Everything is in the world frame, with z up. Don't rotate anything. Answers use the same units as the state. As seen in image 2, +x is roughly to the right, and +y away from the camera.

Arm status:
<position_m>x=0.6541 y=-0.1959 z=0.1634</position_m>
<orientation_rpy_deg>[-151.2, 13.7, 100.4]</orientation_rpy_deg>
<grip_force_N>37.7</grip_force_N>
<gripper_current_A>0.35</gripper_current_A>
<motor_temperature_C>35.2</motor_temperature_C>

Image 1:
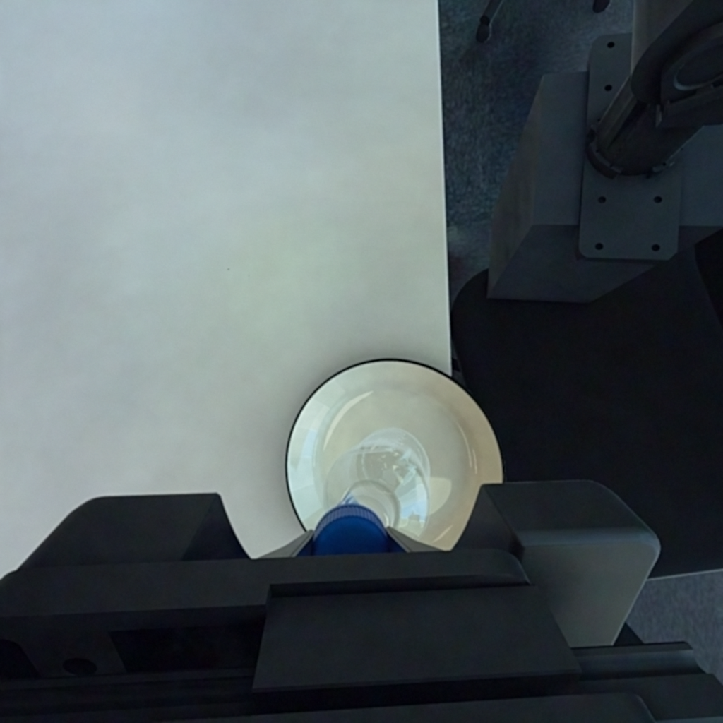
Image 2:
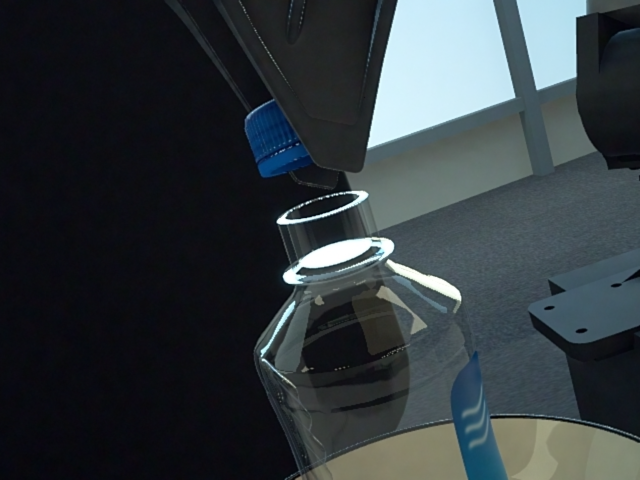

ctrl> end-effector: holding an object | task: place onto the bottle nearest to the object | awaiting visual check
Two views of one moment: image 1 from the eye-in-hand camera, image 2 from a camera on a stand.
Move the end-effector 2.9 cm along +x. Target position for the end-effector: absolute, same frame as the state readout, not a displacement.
x=0.6831 y=-0.1959 z=0.1634

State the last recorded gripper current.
0.35 A
